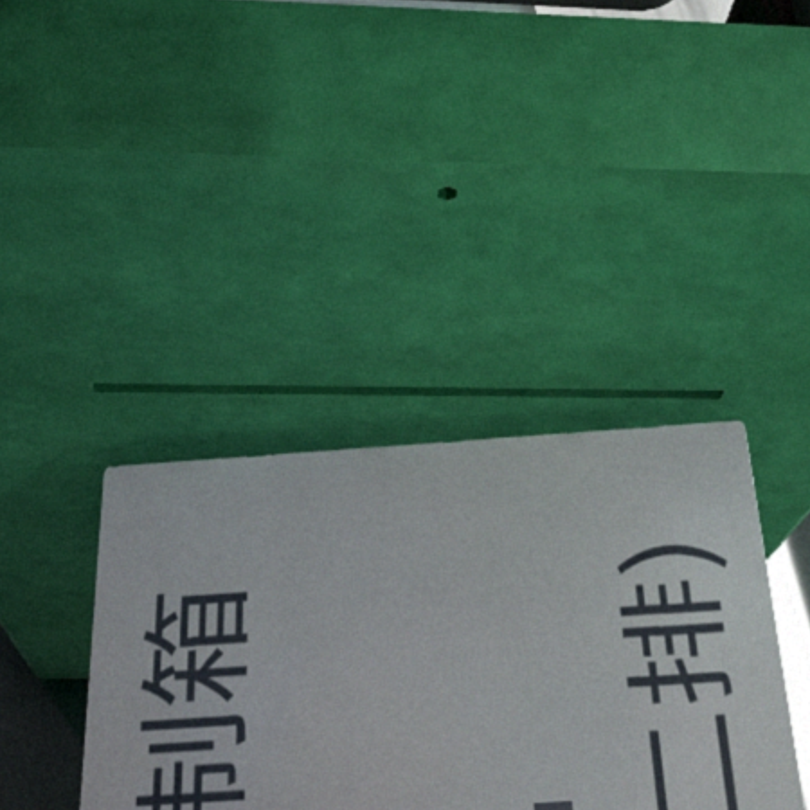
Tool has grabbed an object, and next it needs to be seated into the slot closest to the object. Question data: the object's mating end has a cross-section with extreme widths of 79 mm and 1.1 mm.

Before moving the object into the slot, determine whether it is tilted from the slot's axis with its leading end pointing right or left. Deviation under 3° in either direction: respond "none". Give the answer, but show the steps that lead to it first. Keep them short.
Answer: Leading end at [420, 443]
30 mm back along its center line: [429, 692]
If it were straight, that would be at [429, 685]
The difference has a component of 0.1 px right
At about 8.95 px/mm, that's 0.1 / 8.95 = 0.0 mm
Its back end leans asin(0.0 / 30) = 0° that way
Final answer: none
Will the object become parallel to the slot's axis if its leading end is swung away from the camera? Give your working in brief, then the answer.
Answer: If it were straight, the object would be seen about 63° from end-on
It's seen about 70° from end-on
Its back end leans 70 - 63 = 7° away from the camera, so its leading end points toward the camera
Final answer: yes
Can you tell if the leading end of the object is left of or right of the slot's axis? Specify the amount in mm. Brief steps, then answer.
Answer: Leading end at [420, 443], slot at [415, 391]
Gap along the axis ≈ 7.3 mm
Pushed straight in, it lands at [418, 391]
Its miss has a component of 2.3 px right
Scale that way ≈ 7.92 px/mm
Offset = 2.3 / 7.92 = 0.3 mm
Final answer: right, 0.3 mm
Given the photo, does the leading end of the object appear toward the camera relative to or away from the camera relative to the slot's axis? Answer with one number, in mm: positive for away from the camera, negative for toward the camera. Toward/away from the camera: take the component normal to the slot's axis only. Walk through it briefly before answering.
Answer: Leading end at [420, 443], slot at [415, 391]
Gap along the axis ≈ 7.3 mm
Pushed straight in, it lands at [418, 391]
Its miss has a component of 0.3 px away from the camera
Scale that way ≈ 3.94 px/mm
Offset = 0.3 / 3.94 = 0.1 mm
Final answer: 0.1
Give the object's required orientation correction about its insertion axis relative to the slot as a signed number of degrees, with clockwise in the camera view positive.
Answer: 11°
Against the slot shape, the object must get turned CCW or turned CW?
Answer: CW
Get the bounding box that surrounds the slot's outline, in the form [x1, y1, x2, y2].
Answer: [88, 383, 725, 399]
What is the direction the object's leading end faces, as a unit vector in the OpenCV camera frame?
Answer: [-0.05, -0.92, 0.39]
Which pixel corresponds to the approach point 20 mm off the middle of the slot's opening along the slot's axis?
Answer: [421, 538]
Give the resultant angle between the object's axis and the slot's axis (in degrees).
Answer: 7°
